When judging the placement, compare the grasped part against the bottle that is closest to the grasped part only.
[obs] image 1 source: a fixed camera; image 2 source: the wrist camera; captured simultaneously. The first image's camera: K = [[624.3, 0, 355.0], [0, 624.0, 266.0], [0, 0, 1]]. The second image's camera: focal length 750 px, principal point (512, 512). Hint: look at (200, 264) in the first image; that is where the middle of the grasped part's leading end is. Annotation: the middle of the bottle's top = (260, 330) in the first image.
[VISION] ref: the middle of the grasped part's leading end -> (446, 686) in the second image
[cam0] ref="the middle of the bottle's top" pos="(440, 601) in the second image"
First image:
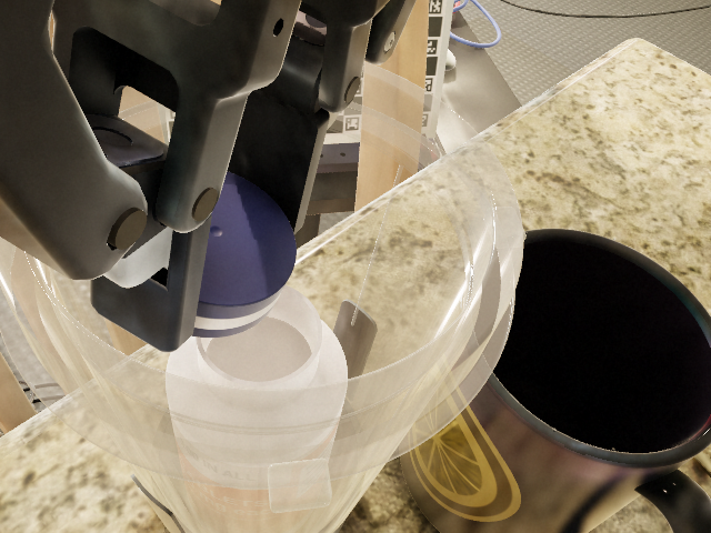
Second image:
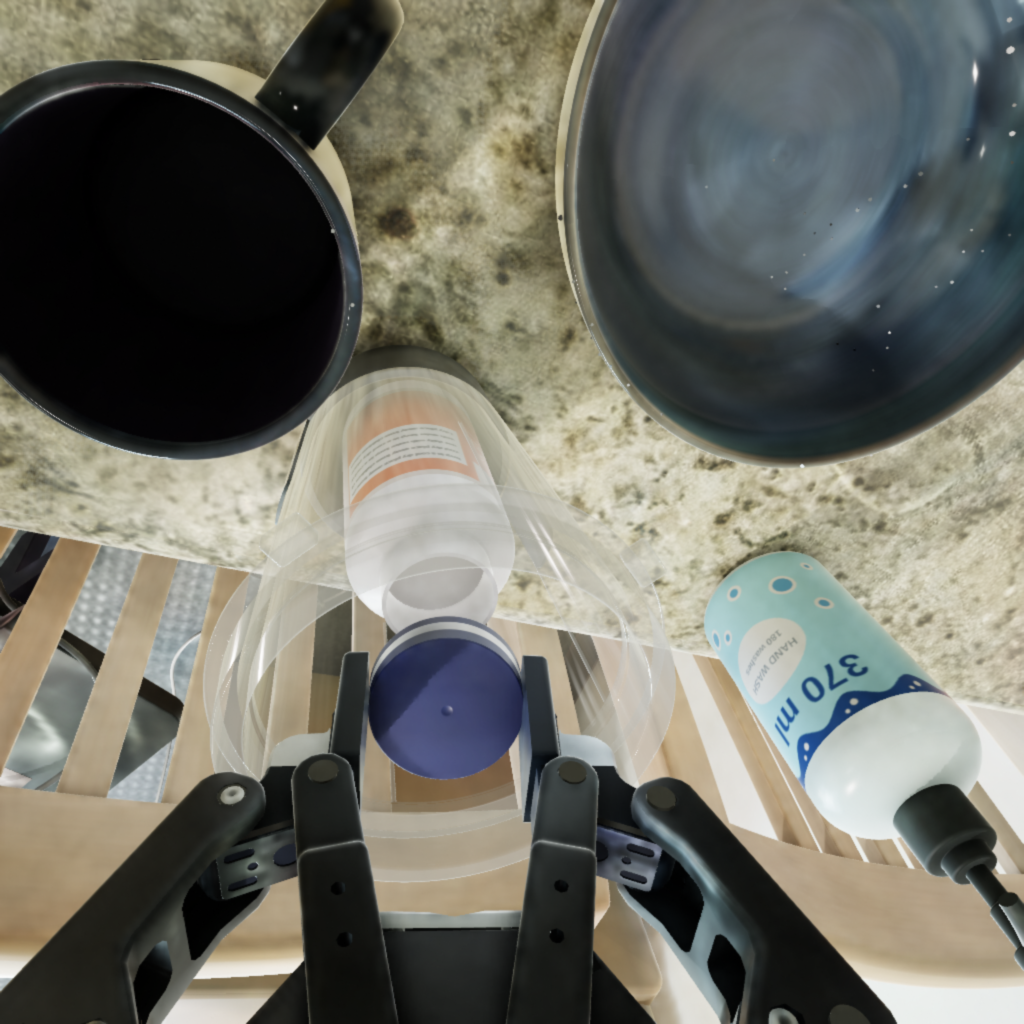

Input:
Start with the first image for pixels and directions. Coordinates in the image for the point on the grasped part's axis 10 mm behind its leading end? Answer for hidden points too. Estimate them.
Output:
(212, 239)
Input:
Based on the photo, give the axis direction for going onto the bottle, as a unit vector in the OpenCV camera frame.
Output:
[-0.13, 0.63, 0.77]
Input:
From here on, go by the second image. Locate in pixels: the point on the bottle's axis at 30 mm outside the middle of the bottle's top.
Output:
(456, 677)
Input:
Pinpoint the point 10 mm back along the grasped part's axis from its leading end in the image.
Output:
(446, 704)
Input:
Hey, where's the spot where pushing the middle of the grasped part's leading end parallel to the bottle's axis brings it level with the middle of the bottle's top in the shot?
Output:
(439, 649)
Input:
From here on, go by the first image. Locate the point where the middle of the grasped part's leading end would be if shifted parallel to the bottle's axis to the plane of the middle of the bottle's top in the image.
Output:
(203, 300)
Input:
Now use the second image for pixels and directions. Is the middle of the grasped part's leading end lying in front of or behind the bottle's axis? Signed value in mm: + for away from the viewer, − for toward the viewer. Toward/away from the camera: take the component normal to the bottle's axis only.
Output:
16.7
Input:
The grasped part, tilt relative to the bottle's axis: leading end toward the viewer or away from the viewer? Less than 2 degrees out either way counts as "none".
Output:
away
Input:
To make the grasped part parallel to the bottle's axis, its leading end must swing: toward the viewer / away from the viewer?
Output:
toward
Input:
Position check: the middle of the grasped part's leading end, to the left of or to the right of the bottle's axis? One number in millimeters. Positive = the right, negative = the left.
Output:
-2.8
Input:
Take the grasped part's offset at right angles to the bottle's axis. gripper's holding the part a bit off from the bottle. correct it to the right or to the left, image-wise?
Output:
to the right
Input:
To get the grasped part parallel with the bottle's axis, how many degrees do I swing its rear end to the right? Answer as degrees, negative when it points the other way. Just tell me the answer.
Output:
4
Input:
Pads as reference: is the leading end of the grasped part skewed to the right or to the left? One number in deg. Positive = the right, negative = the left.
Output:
-1
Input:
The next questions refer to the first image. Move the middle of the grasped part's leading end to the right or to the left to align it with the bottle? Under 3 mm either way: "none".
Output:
right
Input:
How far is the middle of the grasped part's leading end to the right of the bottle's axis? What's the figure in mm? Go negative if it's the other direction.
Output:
-13.8
